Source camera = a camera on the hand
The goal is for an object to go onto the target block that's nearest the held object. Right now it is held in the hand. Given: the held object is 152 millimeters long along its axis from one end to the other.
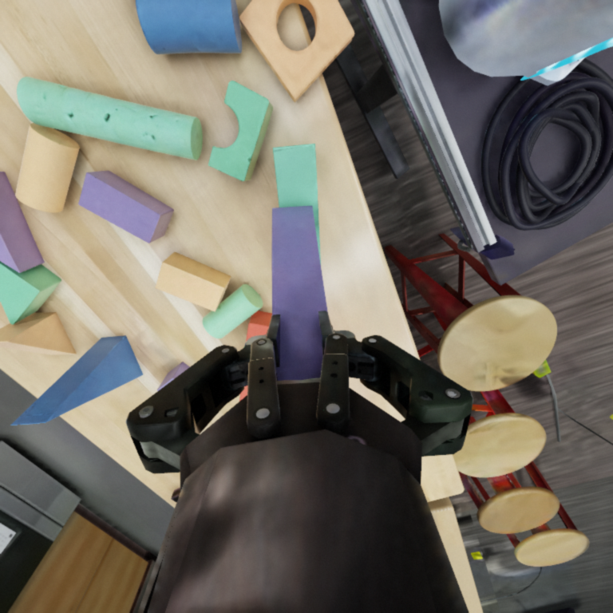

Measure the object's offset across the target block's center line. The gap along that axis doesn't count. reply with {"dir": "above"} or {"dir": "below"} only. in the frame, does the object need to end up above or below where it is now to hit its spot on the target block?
{"dir": "above"}

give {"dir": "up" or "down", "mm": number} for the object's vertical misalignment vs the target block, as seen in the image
{"dir": "down", "mm": 11.2}

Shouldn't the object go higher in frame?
Yes

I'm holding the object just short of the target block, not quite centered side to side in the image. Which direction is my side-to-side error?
Leftward.

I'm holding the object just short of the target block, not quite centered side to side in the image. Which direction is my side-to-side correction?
Rightward.
